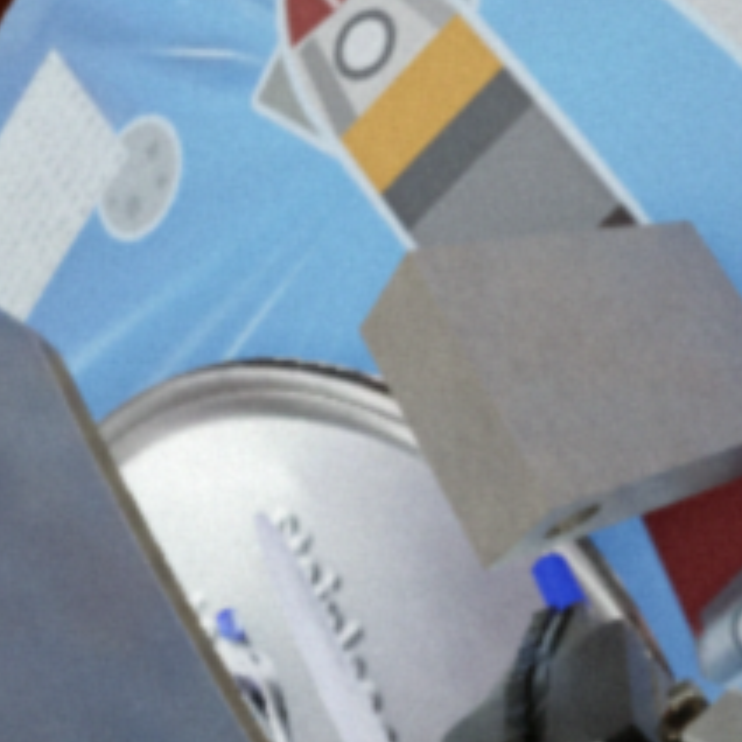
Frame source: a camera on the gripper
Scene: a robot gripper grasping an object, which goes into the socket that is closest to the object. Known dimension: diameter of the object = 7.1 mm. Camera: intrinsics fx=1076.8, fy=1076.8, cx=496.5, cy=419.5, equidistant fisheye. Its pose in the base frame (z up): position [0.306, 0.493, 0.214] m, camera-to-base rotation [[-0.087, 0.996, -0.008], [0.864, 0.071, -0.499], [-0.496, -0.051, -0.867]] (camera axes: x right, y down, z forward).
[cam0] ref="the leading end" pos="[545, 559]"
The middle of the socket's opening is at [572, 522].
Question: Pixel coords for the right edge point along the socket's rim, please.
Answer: [601, 505]

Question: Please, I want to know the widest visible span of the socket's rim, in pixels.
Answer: 66 px

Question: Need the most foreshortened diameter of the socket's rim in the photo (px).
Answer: 13 px

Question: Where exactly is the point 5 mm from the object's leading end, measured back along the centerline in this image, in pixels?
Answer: [558, 585]

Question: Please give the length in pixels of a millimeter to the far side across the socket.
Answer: 1.3

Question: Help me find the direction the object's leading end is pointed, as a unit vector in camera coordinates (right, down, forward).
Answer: [-0.38, -0.75, 0.53]

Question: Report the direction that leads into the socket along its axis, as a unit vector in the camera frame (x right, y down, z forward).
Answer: [-0.46, -0.83, 0.31]

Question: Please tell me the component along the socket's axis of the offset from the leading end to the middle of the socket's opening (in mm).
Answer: 4 mm

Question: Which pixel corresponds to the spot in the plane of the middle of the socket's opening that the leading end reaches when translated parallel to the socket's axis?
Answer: [534, 540]

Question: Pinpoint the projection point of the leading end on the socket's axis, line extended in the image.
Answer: [583, 541]

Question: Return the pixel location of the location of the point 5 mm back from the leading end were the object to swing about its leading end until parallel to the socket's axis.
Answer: [560, 587]

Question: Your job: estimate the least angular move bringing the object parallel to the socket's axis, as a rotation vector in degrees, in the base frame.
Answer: [-8, 11, -4]

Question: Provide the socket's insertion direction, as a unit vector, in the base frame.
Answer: [-0.79, -0.62, 0.00]

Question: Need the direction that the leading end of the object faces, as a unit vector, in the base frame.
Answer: [-0.72, -0.65, -0.24]

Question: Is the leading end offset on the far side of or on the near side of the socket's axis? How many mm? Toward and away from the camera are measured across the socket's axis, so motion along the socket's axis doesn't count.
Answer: Unclear from this view: somewhere between 5 mm to the near side and 7 mm to the far side. I'd look again from closer, or from another side.
